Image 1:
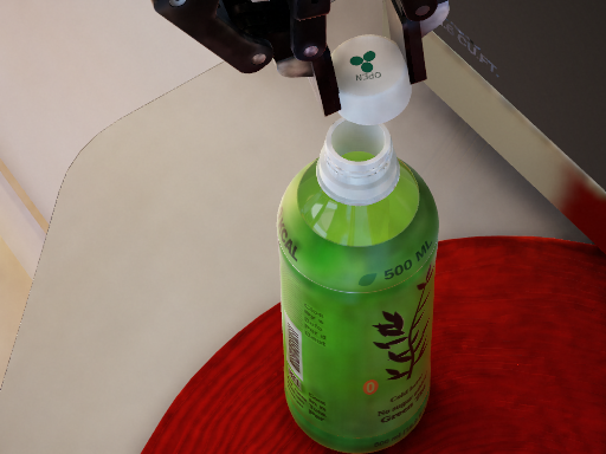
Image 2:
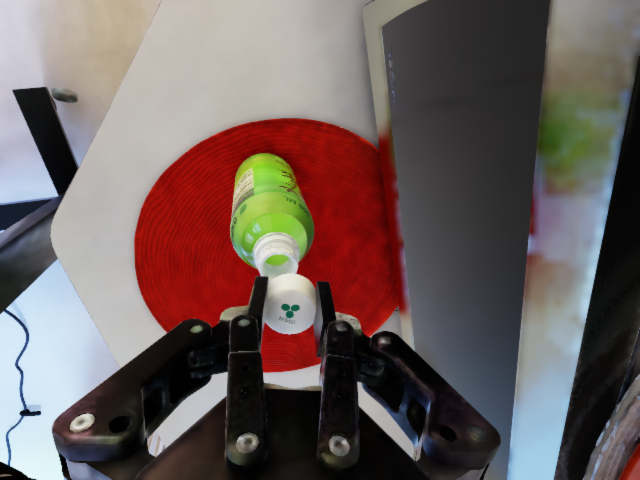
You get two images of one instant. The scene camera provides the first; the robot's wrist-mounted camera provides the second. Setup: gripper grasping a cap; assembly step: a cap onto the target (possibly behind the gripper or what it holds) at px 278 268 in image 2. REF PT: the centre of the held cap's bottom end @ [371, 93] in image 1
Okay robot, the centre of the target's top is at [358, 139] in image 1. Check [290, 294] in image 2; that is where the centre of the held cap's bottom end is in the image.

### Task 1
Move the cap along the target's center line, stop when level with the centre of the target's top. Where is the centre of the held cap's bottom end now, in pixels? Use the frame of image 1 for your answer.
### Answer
[370, 138]
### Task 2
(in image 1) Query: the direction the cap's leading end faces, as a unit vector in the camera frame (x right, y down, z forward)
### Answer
[0.14, 0.52, 0.84]
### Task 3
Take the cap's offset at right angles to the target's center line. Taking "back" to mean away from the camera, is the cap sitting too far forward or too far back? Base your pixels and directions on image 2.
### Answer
too far back
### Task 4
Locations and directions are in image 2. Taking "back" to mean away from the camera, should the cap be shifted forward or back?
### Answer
forward
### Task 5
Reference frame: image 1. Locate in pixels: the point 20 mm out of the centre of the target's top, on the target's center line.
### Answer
[358, 107]
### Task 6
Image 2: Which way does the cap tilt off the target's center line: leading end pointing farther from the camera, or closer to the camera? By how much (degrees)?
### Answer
Farther, 2.0°
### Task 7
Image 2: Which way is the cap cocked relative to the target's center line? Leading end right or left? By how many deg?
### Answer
Right, 6.7°
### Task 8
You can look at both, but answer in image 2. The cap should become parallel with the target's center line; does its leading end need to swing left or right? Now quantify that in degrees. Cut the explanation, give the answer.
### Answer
Left, 6.7°
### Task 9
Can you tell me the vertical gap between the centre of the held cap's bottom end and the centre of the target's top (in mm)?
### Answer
28.1 mm
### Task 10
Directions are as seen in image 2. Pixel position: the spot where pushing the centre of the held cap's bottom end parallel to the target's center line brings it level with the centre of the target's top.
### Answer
[285, 270]
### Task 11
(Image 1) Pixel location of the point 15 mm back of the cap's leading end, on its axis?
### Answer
[367, 69]
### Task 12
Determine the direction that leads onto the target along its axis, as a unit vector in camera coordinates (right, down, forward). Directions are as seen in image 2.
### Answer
[-0.18, -0.43, 0.88]
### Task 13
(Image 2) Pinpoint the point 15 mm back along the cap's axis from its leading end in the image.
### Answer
[290, 310]
